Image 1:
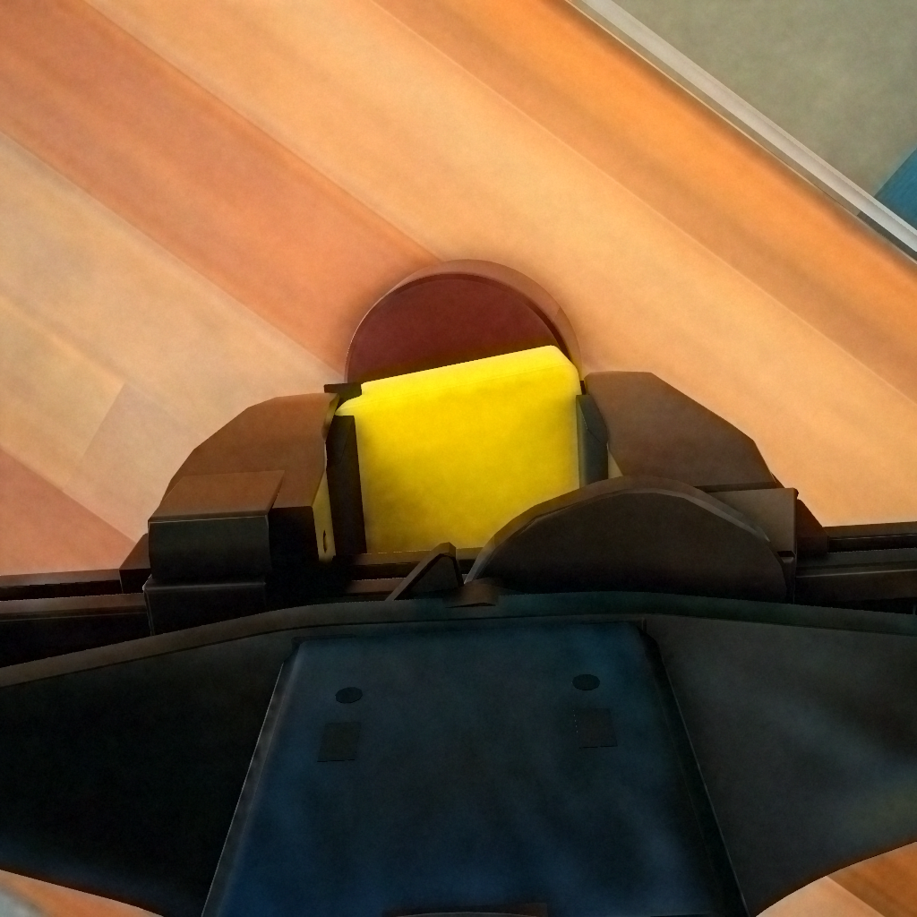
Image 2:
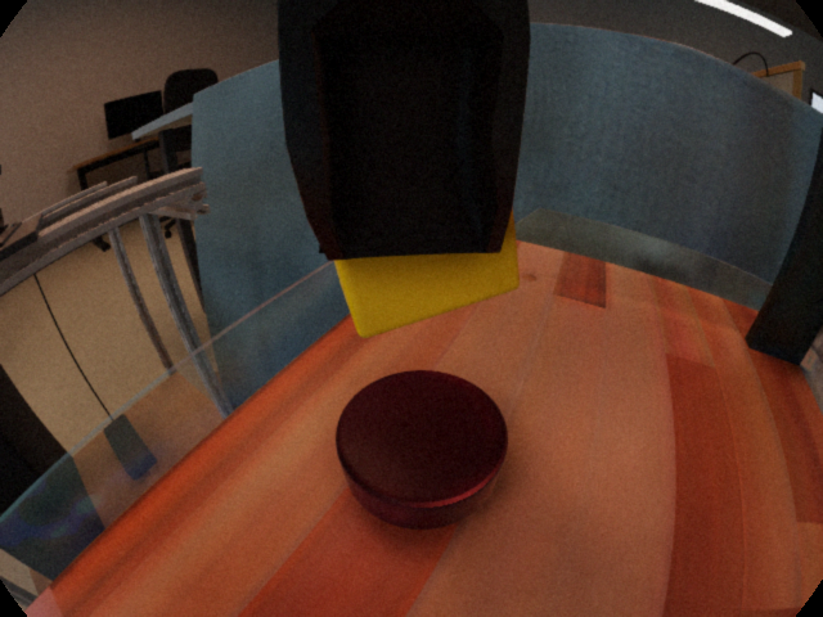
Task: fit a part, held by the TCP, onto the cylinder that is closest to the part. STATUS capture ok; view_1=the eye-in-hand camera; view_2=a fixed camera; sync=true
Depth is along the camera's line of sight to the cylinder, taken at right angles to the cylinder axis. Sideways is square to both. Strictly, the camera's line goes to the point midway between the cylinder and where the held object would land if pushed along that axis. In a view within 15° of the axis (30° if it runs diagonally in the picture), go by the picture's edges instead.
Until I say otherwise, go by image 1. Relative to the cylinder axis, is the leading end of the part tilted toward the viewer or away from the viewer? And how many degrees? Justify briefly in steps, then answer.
Leading end at (476, 459)
20 mm back along its center line: (476, 487)
If it were straight, that would be at (452, 511)
The difference has a component of 31.3 px toward the viewer
At about 7.07 px/mm, that's 31.3 / 7.07 = 4.4 mm
Its rear end leans asin(4.4 / 20) = 13° that way, so its leading end points away from the viewer
So: Away, 13 deg
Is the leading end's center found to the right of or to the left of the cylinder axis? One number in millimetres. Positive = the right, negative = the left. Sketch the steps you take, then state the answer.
Leading end at (476, 459), cylinder at (456, 392)
Gap along the axis ≈ 33.0 mm
Pushed straight on, it lands at (506, 396)
Its miss has a component of 45.3 px to the right
Scale that way ≈ 5.68 px/mm
Offset = 45.3 / 5.68 = 8.0 mm
So: 8.0
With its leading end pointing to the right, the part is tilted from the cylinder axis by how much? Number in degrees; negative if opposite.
-3
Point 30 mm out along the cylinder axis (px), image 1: (421, 448)
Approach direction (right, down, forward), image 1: [0.17, -0.34, 0.93]
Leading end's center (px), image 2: (419, 286)
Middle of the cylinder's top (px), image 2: (422, 426)
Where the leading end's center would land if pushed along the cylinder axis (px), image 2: (418, 399)
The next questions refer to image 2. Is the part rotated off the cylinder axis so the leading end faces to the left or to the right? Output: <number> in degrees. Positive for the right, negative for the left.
11
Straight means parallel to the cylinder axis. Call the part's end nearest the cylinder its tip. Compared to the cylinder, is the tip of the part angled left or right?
Right.
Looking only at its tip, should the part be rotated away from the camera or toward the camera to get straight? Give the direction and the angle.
Away from the camera, 8°
